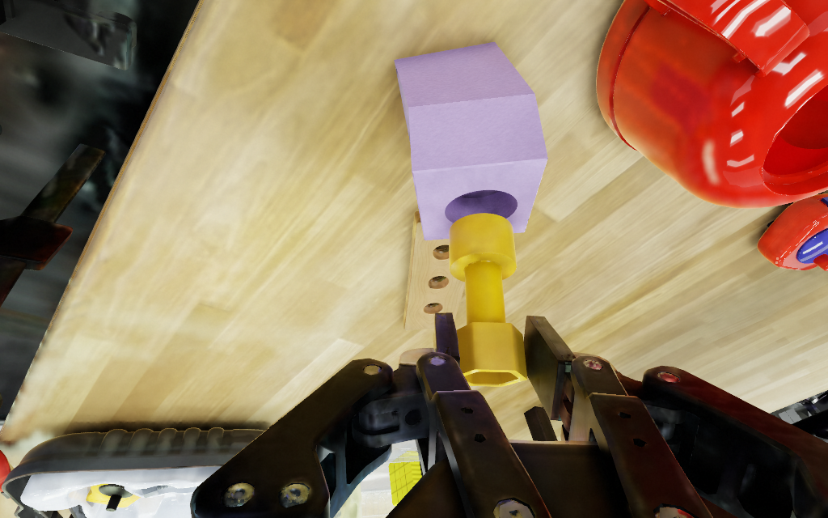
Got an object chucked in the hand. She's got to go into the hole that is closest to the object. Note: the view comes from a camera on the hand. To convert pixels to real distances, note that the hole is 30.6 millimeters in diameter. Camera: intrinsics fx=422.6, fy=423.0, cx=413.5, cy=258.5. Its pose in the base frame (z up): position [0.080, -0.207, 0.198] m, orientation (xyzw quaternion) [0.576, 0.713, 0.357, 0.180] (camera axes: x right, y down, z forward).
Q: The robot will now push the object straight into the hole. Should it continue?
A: No. Tilt the object's back end 2.6 degrees right and 7.1 degrees to the far side, pivoting on its leading end. Shift the object 1.2 mm right and 15.9 mm to the near side. Then slide it straight in.
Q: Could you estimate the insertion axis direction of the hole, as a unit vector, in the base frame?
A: [-0.37, 0.00, -0.93]
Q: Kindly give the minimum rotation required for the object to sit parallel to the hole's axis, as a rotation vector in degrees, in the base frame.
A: [-5, 5, 2]
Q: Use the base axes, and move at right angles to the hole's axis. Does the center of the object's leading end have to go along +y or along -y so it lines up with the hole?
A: -y
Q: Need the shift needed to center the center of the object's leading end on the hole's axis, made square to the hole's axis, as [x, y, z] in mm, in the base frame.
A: [-13.4, -6.8, 5.3]
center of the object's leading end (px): [480, 231]
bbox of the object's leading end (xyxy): [448, 212, 512, 247]
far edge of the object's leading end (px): [482, 247]
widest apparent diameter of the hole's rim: 73 px
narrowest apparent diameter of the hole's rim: 35 px
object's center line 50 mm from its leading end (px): [487, 337]
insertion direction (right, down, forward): [-0.04, -0.92, 0.39]
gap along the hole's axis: 2.1 mm
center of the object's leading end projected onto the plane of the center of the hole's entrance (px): [479, 227]
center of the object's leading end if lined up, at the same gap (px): [481, 214]
